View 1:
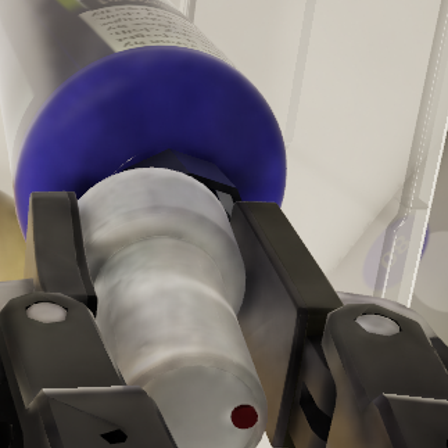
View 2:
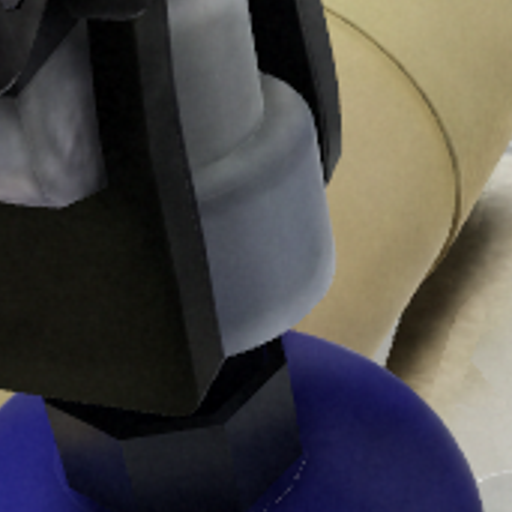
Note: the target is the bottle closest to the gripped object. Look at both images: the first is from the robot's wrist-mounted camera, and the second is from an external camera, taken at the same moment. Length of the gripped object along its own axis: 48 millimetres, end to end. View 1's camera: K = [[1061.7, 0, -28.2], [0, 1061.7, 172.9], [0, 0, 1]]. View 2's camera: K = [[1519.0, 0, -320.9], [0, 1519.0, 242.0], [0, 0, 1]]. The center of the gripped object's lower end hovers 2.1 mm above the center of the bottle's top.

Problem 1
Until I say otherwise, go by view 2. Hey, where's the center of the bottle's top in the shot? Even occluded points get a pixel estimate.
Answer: (156, 349)

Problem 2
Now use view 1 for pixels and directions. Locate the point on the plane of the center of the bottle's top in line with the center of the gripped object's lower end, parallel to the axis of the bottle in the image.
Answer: (141, 240)

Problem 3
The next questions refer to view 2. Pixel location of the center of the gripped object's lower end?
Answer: (176, 275)

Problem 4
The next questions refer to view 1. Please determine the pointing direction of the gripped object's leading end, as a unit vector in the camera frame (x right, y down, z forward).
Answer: [-0.01, -0.39, 0.92]

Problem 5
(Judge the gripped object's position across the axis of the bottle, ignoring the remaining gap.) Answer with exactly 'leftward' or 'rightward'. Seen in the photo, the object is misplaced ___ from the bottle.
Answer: leftward

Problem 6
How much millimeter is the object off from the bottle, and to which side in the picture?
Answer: 7.7 mm to the left

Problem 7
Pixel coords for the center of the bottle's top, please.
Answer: (187, 237)

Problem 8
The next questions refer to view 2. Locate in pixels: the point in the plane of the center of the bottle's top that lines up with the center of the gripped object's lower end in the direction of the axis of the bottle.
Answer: (179, 292)

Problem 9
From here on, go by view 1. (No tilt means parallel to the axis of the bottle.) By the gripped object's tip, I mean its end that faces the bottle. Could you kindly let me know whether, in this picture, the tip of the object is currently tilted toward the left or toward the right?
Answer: The tip is tilted toward the right.

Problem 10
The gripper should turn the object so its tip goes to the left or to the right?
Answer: So the tip goes to the left.

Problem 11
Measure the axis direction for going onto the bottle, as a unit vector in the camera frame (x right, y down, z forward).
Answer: [-0.11, -0.35, 0.93]

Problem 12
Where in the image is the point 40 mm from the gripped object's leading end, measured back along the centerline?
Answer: (193, 385)

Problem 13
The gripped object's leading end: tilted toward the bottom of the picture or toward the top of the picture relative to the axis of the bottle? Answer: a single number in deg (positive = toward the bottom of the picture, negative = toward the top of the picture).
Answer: -2

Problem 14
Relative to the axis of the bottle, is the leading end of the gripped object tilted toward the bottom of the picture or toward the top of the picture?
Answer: up

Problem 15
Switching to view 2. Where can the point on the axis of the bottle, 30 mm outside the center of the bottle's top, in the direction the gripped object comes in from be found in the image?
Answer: (93, 83)

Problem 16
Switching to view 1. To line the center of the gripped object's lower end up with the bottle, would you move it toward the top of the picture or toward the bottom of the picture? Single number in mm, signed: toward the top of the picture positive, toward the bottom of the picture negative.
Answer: +0.2

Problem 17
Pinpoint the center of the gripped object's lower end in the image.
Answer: (144, 245)

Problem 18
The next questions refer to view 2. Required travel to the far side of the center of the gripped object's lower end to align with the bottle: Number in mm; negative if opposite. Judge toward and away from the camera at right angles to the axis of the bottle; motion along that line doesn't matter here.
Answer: -7.1

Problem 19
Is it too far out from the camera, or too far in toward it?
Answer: Too far out from the camera, 7.1 mm.
